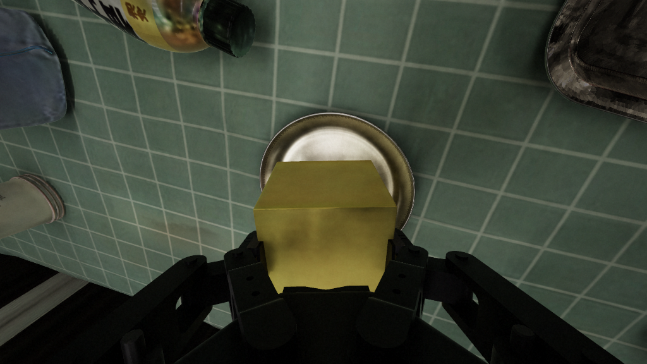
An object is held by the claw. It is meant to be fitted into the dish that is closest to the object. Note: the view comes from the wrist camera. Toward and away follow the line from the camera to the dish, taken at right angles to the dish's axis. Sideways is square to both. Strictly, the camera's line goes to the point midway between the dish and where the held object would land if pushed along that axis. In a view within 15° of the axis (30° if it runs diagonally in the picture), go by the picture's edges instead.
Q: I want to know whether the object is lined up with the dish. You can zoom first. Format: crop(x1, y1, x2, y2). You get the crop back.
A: crop(190, 30, 480, 320)
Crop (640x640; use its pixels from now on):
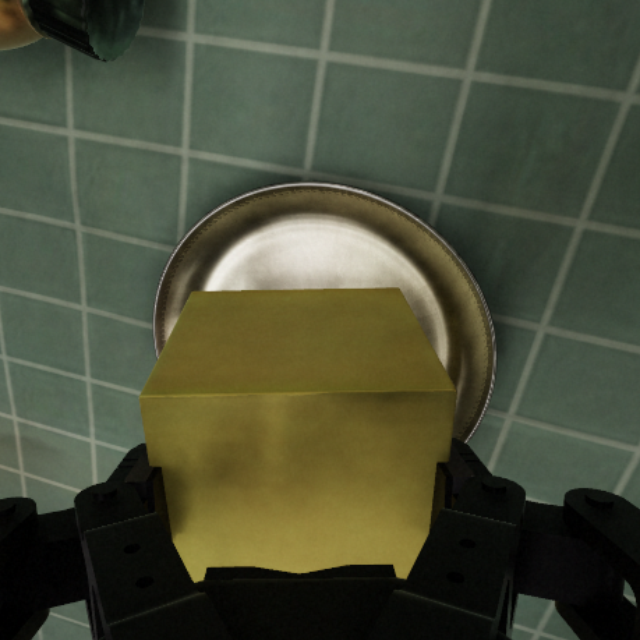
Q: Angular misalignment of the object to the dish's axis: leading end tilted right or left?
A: left
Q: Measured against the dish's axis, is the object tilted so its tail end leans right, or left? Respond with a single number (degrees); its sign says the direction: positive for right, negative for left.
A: 13
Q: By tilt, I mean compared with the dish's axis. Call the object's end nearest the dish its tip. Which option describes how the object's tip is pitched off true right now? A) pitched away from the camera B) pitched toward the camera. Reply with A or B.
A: A
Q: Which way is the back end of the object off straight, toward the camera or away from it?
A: Toward the camera, by 6°.
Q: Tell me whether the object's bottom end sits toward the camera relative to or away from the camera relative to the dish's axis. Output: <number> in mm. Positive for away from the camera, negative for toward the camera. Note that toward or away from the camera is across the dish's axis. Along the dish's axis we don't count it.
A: 0
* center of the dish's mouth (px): (310, 360)
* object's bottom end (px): (296, 379)
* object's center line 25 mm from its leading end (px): (296, 417)
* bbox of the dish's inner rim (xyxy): [156, 188, 486, 493]
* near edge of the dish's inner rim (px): (387, 206)
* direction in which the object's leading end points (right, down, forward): [-0.01, -0.41, 0.91]
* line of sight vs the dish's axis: 30 degrees
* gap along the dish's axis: 18 mm
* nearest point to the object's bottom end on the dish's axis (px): (299, 381)
